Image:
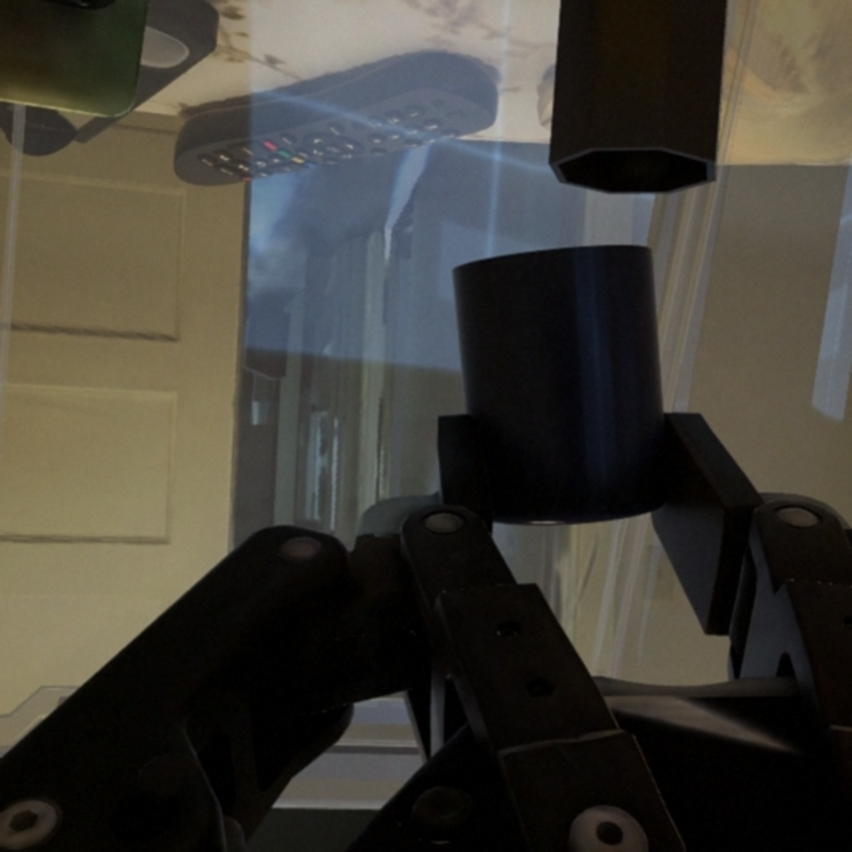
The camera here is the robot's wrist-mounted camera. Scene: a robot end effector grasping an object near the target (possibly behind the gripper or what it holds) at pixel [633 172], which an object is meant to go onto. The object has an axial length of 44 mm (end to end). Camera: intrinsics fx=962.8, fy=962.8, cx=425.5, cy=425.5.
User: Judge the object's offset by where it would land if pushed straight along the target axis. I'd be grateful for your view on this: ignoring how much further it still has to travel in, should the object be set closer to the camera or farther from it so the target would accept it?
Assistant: closer

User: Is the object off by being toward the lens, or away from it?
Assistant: Away from the lens, 2.7 mm.

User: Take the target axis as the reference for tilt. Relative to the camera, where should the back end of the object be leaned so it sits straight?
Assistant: Toward the camera

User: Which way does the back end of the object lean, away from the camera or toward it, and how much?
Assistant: Away from the camera, 5 degrees.

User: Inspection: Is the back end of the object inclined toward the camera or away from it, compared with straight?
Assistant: The back end is inclined 5° away from the camera.

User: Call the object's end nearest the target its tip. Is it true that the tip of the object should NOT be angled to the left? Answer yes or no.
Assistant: yes

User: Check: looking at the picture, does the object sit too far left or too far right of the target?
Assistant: Too far left

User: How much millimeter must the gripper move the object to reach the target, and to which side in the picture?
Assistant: 12.9 mm to the right

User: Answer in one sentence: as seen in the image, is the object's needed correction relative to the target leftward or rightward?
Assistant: Its needed correction is rightward.
